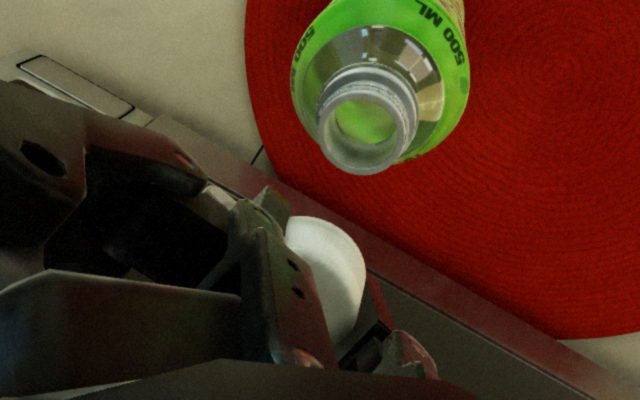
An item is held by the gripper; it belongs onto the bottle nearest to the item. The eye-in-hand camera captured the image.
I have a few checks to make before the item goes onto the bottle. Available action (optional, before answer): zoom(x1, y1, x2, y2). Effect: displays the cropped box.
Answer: zoom(120, 60, 460, 400)
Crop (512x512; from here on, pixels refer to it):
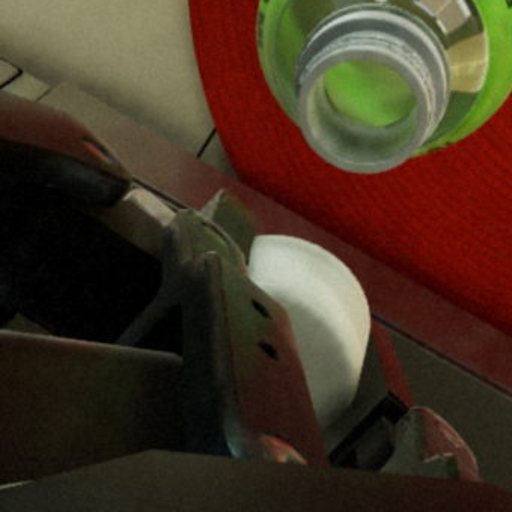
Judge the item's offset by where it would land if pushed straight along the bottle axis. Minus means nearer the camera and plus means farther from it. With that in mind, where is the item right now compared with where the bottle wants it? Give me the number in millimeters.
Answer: +23.6 mm
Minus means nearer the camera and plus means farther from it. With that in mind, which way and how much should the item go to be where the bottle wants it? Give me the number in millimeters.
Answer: -23.6 mm
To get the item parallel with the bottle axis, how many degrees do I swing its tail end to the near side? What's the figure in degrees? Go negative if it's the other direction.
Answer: -0.9
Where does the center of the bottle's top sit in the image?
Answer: (361, 113)
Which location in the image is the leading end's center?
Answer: (281, 311)
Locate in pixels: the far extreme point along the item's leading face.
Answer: (257, 379)
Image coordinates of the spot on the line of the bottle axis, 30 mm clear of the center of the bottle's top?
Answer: (339, 176)
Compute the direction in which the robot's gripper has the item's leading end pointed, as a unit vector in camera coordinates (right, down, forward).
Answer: [0.17, -0.42, 0.89]
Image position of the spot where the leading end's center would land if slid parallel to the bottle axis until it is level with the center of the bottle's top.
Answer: (318, 214)
